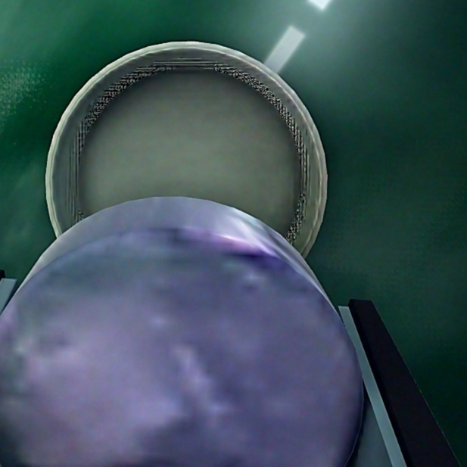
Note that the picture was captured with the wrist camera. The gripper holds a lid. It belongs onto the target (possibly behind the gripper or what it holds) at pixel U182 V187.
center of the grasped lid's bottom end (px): [170, 349]
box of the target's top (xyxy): [45, 41, 327, 323]
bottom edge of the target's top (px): [181, 324]
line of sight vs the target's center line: 5°
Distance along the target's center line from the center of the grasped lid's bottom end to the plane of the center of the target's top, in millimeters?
Unclear from nearly end-on: probably 5 to 17 mm. A side view would settle it.
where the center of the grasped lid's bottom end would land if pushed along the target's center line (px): [175, 332]
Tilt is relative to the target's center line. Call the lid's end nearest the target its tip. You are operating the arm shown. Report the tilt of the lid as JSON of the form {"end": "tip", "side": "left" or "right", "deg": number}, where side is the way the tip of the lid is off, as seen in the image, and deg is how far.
{"end": "tip", "side": "left", "deg": 4}
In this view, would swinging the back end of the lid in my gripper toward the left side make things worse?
No
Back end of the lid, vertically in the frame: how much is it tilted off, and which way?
10°, down
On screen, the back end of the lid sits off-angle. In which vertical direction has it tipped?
Down
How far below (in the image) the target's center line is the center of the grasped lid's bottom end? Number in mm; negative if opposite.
31.1
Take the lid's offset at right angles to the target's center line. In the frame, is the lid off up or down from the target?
down
